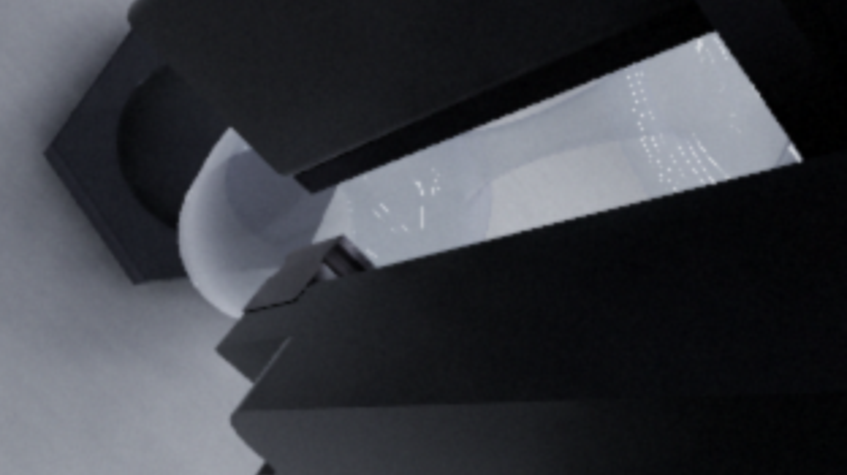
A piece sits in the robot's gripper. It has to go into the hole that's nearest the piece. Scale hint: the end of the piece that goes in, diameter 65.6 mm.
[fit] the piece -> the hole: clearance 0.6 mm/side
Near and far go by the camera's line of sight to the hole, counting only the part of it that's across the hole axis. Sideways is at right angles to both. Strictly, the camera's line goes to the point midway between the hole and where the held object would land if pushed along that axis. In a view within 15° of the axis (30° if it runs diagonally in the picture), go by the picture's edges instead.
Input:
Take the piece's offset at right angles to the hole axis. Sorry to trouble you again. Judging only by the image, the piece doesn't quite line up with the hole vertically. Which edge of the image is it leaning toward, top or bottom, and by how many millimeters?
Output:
Bottom, 35 mm

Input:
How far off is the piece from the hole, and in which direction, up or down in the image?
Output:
35 mm down
